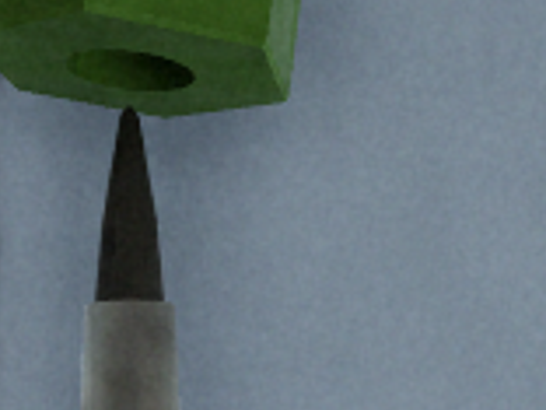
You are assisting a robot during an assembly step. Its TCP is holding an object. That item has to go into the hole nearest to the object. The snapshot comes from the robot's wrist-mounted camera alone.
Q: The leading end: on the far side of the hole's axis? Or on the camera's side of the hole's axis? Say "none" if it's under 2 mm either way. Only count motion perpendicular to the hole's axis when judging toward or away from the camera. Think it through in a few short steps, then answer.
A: Leading end at x=129, y=103, hole at x=129, y=71
Gap along the axis ≈ 1.4 mm
Pushed straight in, it lands at x=131, y=86
Its miss has a component of 15.2 px away from the camera
Scale that way ≈ 3.55 px/mm
Offset = 15.2 / 3.55 = 4.3 mm
So: Far side
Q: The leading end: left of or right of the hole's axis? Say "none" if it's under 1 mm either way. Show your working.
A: Leading end at x=129, y=103, hole at x=129, y=71
Gap along the axis ≈ 1.4 mm
Pushed straight in, it lands at x=131, y=86
Its miss has a component of 3.9 px right
Scale that way ≈ 12.36 px/mm
Offset = 3.9 / 12.36 = 0.3 mm
So: none
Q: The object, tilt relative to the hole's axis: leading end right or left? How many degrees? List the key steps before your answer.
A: Leading end at x=129, y=103
20 mm back along its center line: x=130, y=344
If it were straight, that would be at x=98, y=343
The difference has a component of 31.6 px right
At about 12.27 px/mm, that's 31.6 / 12.27 = 2.6 mm
Its tail end leans asin(2.6 / 20) = 7° that way, so its leading end points left
So: 7 deg left
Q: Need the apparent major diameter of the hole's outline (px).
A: 132
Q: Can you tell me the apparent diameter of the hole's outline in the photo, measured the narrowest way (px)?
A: 39
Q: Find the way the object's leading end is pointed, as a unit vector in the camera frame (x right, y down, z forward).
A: [0.00, -1.00, 0.08]
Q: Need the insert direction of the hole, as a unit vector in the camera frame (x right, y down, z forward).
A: [0.13, -0.99, 0.06]
